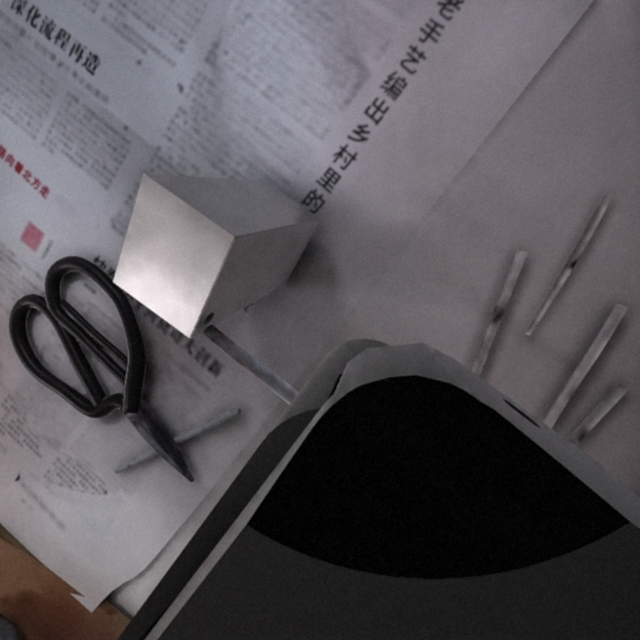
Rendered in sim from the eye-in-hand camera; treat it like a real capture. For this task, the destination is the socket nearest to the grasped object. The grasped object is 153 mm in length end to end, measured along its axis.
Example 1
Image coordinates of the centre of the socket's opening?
(208, 318)
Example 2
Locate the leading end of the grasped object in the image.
(207, 329)
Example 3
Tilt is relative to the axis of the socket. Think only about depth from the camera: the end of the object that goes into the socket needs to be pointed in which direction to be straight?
Toward the camera
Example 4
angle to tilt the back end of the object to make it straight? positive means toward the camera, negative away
-3°
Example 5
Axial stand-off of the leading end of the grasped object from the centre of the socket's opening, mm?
1.3 mm
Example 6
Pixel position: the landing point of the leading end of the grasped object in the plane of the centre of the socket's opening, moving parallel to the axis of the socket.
(204, 327)
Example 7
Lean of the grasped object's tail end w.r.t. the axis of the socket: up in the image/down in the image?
down
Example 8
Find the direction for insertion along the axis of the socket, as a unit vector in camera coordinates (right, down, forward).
[-0.82, -0.57, 0.08]
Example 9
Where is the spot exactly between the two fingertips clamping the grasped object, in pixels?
(373, 457)
